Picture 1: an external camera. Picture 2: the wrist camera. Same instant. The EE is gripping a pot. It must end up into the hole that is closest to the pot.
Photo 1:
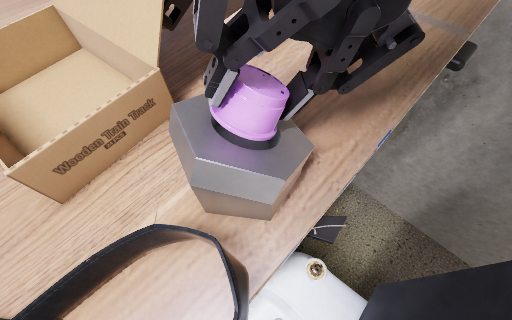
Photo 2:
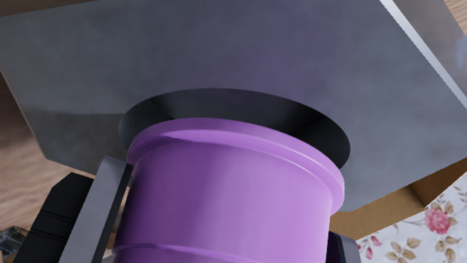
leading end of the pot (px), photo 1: (243, 117)
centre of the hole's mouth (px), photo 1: (247, 125)
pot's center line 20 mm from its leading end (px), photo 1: (253, 96)
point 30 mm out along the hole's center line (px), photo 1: (258, 93)
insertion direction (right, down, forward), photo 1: [-0.31, 0.72, 0.62]
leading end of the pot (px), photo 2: (234, 178)
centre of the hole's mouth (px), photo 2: (233, 152)
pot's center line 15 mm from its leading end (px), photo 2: (223, 231)
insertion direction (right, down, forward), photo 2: [0.09, -0.88, 0.47]
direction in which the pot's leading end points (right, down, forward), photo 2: [0.18, -0.84, 0.52]
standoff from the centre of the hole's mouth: 5.0 mm
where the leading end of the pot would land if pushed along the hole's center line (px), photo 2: (235, 161)
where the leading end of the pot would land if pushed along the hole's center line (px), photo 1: (242, 122)
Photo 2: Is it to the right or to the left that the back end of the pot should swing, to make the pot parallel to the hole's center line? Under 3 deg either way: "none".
right
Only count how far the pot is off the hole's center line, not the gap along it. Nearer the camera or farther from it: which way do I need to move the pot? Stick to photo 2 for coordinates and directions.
Nearer the camera.
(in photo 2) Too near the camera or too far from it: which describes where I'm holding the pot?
Too far from it.
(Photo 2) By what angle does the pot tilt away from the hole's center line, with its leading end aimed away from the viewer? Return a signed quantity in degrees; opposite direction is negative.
4
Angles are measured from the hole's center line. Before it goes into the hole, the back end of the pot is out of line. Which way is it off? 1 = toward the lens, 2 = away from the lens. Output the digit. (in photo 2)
1
